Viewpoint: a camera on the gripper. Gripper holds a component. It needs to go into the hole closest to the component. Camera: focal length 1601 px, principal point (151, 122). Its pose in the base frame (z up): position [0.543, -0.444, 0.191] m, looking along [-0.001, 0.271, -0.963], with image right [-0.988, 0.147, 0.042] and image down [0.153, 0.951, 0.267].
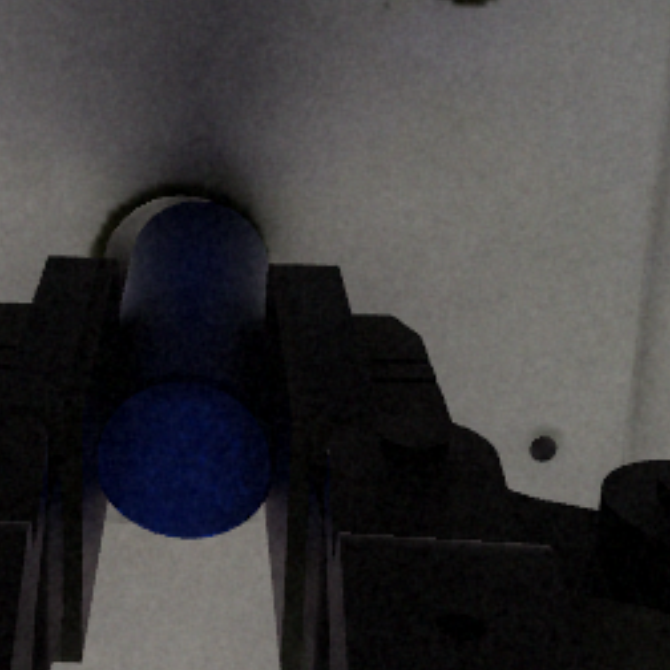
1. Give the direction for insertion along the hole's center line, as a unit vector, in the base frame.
[0.00, 0.00, -1.00]

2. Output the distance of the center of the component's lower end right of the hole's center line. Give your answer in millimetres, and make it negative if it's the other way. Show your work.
Leading end at (199, 264), hole at (179, 269)
Gap along the axis ≈ 3.4 mm
Pushed straight in, it lands at (197, 254)
Its miss has a component of 20.9 px right
Scale that way ≈ 8.56 px/mm
Offset = 20.9 / 8.56 = 2.4 mm
Answer: 2.4

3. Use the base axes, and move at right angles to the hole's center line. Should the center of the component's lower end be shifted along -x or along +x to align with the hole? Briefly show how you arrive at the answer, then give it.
Move right ≈ -2.4 mm, along [-1.00, -0.03, 0.00]
Move farther from the camera ≈ 1.4 mm, along [-0.03, 1.00, 0.00]
x: -2.4 × -1.0 + 1.4 × -0.03 = 2.4 mm
Answer: +x

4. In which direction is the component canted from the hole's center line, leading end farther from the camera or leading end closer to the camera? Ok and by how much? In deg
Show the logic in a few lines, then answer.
If it were straight, the component would be seen about 21° from end-on
It's seen about 20° from end-on
Its rear end leans 21 - 20 = 1° closer to the camera, so its leading end points farther from the camera
Answer: Farther, 1 deg

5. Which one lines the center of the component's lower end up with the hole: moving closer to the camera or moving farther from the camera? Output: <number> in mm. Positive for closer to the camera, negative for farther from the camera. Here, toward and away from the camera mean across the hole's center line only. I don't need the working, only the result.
-1.4

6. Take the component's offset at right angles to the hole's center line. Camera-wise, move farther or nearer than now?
Farther

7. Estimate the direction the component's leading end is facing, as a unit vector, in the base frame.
[-0.09, 0.03, -1.00]

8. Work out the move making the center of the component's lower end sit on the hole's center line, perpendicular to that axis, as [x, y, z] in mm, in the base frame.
[2.4, 1.4, 0.0]
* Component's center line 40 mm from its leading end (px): (189, 414)
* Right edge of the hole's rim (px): (255, 255)
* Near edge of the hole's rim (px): (165, 197)
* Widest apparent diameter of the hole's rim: 153 px
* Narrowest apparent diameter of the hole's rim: 141 px
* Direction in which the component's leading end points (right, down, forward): [0.05, -0.25, 0.97]
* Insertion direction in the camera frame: [-0.04, -0.27, 0.96]
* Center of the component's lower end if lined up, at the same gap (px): (181, 279)
